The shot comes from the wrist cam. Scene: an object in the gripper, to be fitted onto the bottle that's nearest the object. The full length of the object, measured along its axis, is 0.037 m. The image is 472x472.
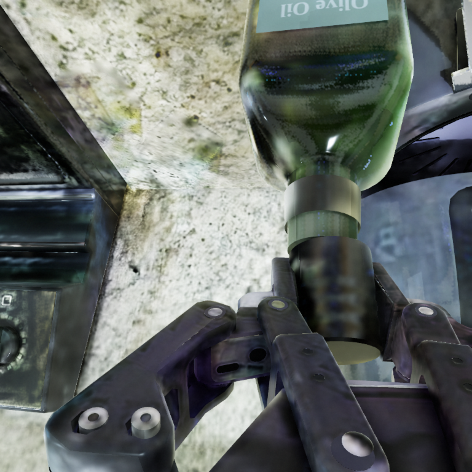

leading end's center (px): [329, 256]
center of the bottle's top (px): [321, 251]
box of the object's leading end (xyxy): [288, 235, 371, 274]
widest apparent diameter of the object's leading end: 82 px
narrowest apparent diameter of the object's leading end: 38 px
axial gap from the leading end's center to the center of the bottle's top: 4.0 mm
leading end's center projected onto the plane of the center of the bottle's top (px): [329, 247]

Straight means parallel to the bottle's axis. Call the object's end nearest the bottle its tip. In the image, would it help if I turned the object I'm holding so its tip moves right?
Yes

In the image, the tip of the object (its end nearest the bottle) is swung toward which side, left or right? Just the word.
left

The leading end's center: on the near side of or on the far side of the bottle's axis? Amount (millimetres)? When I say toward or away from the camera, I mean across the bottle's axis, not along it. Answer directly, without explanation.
near side, 4.2 mm

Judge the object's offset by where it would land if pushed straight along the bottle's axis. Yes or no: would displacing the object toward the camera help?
No

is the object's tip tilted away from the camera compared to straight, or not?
yes

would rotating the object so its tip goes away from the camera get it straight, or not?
no
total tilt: 5 deg
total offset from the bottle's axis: 5.0 mm
